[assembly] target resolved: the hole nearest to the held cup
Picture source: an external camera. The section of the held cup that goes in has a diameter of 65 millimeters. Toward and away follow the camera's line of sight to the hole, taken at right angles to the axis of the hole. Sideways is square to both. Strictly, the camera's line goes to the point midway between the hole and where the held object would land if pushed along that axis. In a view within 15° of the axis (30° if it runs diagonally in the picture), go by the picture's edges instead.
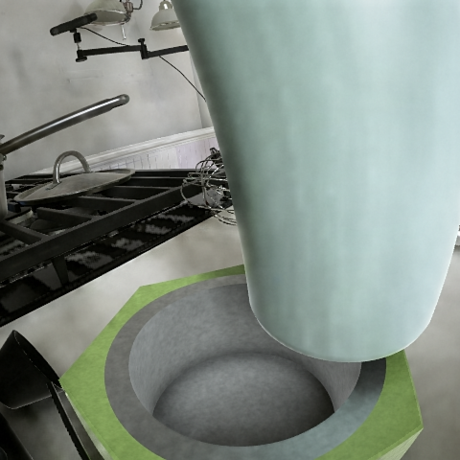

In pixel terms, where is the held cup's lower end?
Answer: [341, 303]

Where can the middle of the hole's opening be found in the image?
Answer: [245, 343]

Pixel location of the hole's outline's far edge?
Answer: [262, 283]

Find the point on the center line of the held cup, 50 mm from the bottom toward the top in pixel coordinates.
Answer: [344, 132]

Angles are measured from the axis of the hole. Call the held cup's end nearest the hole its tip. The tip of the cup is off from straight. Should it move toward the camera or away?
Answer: away

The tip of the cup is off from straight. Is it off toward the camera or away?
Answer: toward

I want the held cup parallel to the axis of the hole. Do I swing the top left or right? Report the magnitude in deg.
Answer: Right, 1 degree

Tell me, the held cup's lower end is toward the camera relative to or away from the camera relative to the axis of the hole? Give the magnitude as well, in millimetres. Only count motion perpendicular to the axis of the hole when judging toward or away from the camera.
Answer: Away, 15 mm

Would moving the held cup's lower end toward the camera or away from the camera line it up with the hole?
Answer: Toward

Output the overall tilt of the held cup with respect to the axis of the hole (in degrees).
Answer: 3 degrees
